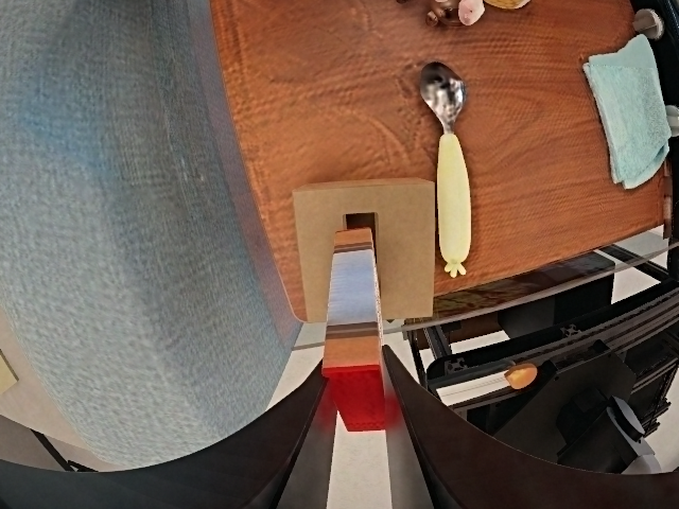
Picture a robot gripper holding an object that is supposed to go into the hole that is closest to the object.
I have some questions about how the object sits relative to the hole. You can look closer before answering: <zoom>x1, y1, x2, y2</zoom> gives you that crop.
<zoom>190, 180, 490, 480</zoom>
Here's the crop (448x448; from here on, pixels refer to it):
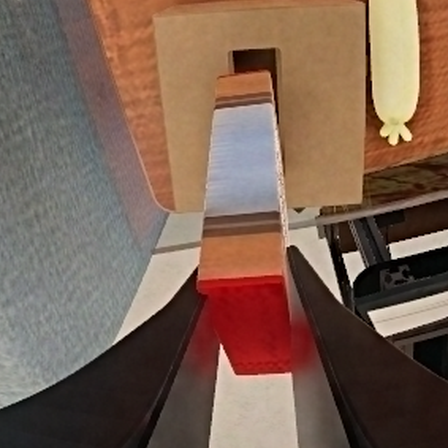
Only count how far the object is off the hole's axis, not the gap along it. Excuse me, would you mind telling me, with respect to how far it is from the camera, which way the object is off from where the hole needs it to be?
Too far from the camera
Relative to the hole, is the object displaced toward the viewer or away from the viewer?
Away from the viewer
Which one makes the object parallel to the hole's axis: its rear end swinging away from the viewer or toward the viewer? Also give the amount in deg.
toward, 19 degrees
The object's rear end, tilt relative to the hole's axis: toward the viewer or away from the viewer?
away
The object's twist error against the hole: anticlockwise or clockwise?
The twist error is anticlockwise.
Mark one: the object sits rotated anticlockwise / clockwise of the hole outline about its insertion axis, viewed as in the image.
anticlockwise
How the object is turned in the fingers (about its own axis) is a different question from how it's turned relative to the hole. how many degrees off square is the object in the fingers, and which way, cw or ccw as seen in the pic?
7° ccw
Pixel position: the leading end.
(253, 131)
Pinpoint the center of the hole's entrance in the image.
(257, 117)
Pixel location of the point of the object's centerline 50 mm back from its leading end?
(254, 252)
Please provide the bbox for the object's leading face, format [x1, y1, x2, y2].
[216, 68, 284, 183]
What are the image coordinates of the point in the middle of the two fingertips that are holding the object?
(251, 255)
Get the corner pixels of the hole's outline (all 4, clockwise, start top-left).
(227, 50), (280, 47), (285, 179), (236, 181)
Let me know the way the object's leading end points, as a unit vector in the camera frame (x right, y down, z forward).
[0.04, -0.59, 0.81]
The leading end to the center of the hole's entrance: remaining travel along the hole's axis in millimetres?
9.9 mm
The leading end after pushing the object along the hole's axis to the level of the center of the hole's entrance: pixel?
(253, 122)
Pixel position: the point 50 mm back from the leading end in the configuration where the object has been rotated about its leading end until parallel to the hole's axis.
(254, 203)
